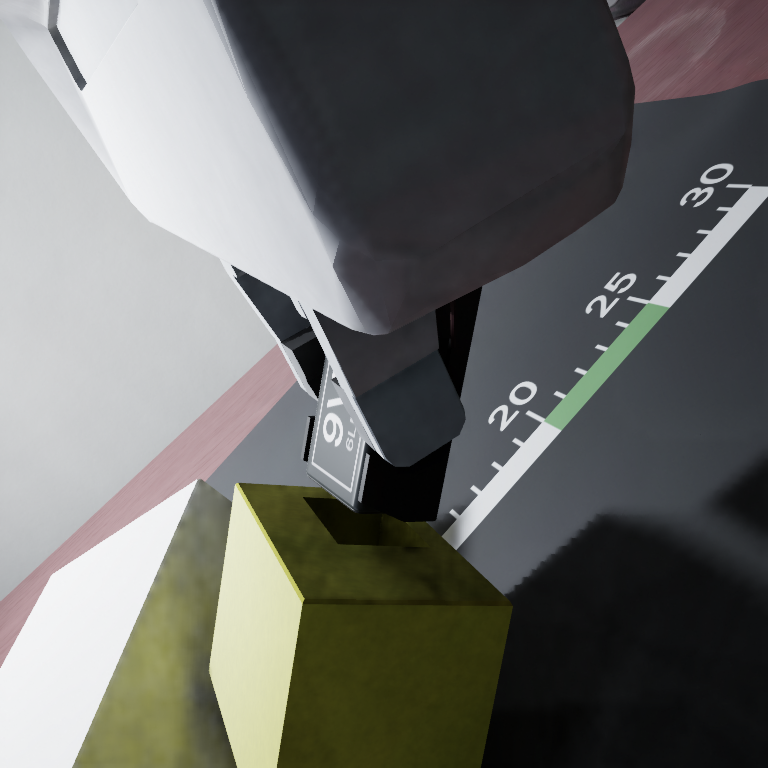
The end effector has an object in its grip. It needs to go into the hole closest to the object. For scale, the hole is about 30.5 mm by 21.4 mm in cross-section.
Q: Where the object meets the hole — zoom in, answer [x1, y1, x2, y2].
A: [260, 400, 510, 650]
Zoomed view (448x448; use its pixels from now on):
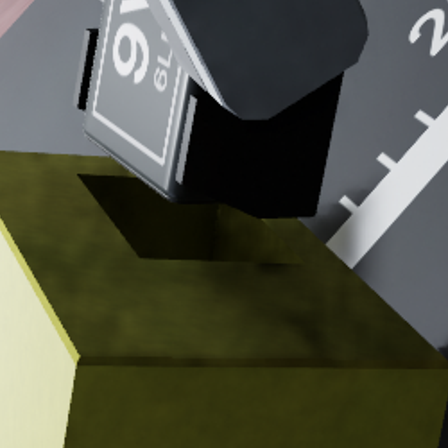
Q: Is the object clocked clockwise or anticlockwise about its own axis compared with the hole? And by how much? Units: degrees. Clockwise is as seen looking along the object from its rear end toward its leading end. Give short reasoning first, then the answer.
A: Across its leading end, its midline runs from (121,177) to (254,176)
Matched to the hole, that would run from (116,172) to (260,181)
So it's rolled about 11° anticlockwise
Final answer: anticlockwise, 11°
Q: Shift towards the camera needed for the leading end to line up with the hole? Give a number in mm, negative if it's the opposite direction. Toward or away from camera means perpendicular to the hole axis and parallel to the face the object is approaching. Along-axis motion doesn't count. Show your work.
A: Leading end at (189,177), hole at (185,216)
Gap along the axis ≈ 7.2 mm
Pushed straight in, it lands at (180,232)
Its miss has a component of 16.6 px nearer to the camera
Scale that way ≈ 2.54 px/mm
Offset = 16.6 / 2.54 = 6.5 mm
Final answer: -6.5
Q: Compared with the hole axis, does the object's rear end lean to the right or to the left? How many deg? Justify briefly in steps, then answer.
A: Leading end at (189,177)
10 mm back along its center line: (203,99)
If it were straight, that would be at (202,99)
The difference has a component of 1.2 px to the right
At about 8.17 px/mm, that's 1.2 / 8.17 = 0.1 mm
Its rear end leans asin(0.1 / 10) = 1° that way, so its leading end points to the left
Final answer: right, 1°
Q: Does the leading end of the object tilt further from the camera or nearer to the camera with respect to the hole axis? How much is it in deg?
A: further, 1°
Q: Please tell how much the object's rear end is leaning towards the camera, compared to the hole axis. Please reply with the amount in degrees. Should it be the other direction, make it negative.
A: +1
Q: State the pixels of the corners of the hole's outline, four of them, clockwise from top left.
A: (76,173), (224,181), (306,264), (139,258)
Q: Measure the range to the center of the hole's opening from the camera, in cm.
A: 20.8 cm
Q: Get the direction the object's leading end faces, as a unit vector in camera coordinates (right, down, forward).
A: [-0.18, 0.97, 0.18]
